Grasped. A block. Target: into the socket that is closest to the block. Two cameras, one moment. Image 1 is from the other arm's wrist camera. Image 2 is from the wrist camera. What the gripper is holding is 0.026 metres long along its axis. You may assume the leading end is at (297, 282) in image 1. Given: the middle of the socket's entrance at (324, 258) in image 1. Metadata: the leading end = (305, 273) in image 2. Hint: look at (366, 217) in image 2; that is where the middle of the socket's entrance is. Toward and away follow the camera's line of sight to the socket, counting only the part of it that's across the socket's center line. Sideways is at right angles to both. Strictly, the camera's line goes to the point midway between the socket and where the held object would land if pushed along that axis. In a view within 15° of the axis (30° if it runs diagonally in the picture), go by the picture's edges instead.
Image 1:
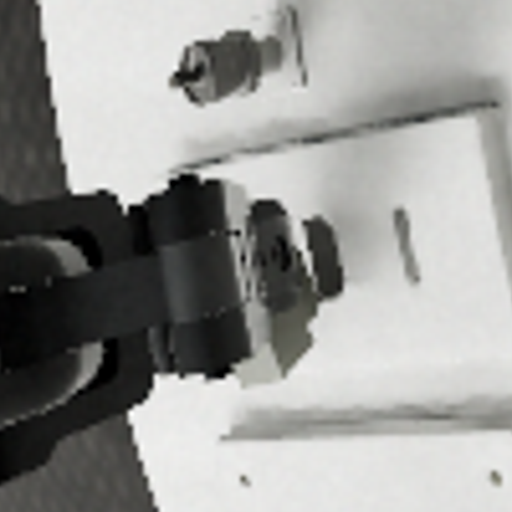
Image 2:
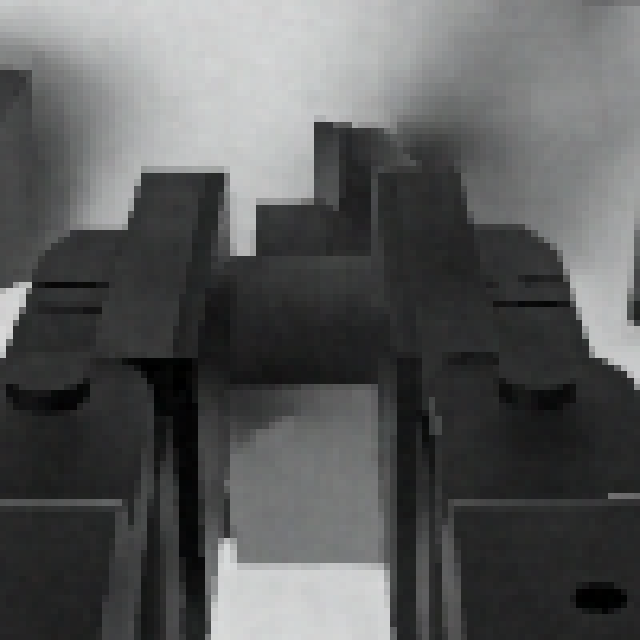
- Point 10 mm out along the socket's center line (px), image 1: (295, 272)
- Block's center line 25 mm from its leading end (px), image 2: (305, 471)
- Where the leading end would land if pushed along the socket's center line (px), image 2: (321, 239)
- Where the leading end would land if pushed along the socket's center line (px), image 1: (315, 273)
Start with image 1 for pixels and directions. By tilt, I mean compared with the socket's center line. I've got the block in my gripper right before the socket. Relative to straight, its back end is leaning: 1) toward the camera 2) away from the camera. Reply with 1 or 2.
1
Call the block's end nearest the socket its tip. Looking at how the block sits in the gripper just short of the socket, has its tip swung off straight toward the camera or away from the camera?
Its tip has swung 12.1° away from the camera.
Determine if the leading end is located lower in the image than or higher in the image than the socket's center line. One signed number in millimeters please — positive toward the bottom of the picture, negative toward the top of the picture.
2.1
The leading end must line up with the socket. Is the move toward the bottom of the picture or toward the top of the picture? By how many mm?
Up, 2.1 mm
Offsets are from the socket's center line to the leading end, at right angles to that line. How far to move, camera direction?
4.7 mm toward the camera.
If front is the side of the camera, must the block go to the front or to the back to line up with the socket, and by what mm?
To the front, 4.7 mm.
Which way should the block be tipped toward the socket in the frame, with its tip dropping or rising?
dropping
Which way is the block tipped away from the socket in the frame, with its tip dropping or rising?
rising
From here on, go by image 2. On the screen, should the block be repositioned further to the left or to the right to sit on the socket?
It should be repositioned further to the right.
